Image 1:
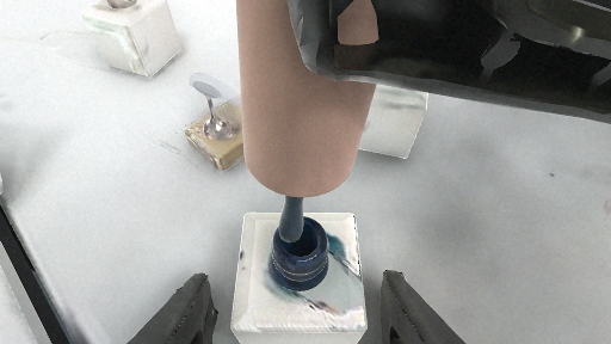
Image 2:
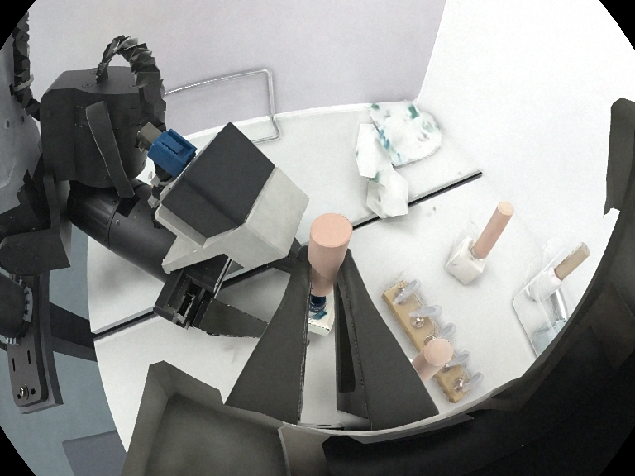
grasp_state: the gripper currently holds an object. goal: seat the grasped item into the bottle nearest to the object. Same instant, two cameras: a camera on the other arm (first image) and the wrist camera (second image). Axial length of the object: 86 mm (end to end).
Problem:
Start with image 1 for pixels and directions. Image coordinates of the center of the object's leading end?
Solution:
(290, 235)
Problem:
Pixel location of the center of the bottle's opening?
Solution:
(300, 237)
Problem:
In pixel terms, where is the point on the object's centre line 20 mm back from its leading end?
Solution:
(297, 174)
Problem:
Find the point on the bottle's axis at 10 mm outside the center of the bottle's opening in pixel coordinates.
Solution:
(300, 213)
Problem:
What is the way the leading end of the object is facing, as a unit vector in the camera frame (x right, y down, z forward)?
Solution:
[-0.09, 0.62, 0.78]
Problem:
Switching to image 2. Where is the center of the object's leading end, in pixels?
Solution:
(317, 293)
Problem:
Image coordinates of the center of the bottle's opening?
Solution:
(317, 298)
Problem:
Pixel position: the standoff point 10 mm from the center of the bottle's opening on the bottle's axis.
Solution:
(318, 293)
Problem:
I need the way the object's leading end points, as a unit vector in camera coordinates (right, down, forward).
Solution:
[-0.05, 0.45, 0.89]
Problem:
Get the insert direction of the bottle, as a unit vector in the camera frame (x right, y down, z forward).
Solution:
[-0.06, 0.51, 0.86]
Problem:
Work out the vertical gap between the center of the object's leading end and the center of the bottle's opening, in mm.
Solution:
2
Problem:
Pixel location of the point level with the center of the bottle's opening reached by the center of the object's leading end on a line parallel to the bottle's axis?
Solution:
(317, 294)
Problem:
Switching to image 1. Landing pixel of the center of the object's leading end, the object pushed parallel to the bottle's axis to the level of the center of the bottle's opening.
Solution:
(290, 239)
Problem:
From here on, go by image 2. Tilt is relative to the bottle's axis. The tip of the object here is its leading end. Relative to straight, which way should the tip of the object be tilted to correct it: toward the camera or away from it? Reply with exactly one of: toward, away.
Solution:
toward
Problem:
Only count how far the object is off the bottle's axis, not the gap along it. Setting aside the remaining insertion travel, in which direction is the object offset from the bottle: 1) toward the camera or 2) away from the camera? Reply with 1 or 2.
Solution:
2
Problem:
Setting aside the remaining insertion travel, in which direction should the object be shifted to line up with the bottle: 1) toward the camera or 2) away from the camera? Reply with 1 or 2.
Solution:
1
